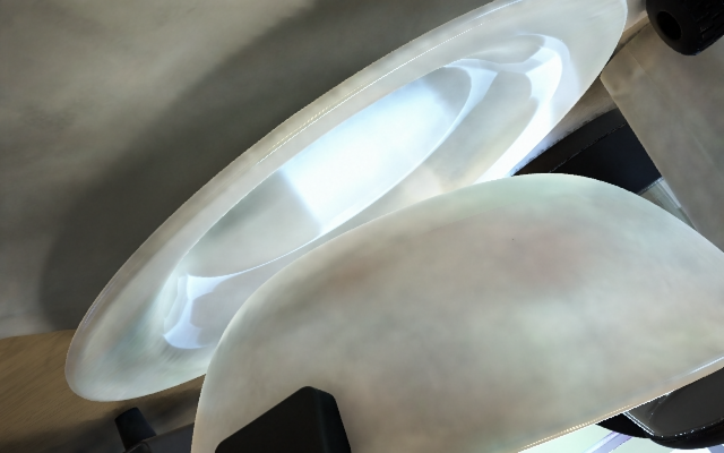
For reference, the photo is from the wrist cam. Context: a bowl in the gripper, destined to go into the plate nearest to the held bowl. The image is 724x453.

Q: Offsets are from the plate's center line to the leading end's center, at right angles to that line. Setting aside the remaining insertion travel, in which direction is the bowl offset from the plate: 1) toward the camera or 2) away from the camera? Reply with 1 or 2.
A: 1

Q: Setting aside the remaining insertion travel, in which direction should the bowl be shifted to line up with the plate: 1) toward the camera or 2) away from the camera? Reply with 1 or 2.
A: 2

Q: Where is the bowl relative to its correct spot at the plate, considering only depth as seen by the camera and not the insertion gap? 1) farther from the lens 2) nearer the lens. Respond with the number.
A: 2

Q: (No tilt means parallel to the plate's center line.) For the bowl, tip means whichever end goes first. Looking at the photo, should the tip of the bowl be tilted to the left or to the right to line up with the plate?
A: To the left.
